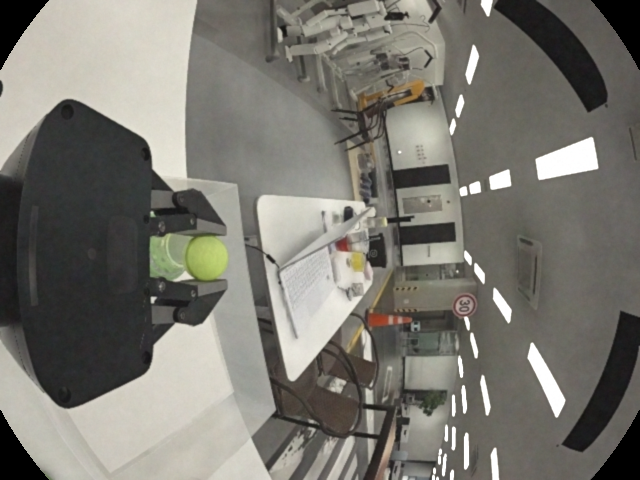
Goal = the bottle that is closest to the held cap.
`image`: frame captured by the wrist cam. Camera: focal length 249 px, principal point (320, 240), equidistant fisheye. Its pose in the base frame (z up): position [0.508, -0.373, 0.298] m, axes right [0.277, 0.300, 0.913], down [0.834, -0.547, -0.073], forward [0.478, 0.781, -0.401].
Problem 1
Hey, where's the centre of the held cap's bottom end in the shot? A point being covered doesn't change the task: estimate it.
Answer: (202, 257)
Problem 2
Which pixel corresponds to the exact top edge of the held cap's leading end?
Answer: (201, 235)
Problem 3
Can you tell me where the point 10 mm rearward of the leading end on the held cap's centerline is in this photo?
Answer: (206, 257)
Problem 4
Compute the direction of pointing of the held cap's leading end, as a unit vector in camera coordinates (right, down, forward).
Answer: [-0.68, 0.07, 0.73]
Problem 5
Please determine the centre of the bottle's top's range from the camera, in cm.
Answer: 17.9 cm
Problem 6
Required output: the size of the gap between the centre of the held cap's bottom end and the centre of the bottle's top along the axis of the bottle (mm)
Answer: 9 mm
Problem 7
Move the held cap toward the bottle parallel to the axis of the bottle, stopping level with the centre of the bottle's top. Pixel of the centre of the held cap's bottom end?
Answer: (195, 258)
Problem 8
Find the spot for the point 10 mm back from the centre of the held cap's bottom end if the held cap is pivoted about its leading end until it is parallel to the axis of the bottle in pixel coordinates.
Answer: (212, 257)
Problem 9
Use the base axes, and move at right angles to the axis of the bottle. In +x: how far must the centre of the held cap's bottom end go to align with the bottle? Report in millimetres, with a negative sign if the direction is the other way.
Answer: -9
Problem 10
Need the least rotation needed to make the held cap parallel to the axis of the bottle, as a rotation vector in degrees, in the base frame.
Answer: [-20, 13, 0]
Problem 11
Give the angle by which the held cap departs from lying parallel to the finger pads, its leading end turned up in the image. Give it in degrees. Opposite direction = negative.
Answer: 0.2
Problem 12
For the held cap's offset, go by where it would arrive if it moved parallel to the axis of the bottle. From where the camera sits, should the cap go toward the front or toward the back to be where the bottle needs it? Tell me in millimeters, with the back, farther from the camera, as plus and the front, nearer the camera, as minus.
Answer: -3 mm
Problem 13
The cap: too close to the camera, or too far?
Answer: Too far
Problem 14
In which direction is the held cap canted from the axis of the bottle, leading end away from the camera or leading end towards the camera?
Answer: Away
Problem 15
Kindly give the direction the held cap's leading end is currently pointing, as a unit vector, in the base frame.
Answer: [0.22, 0.33, -0.92]
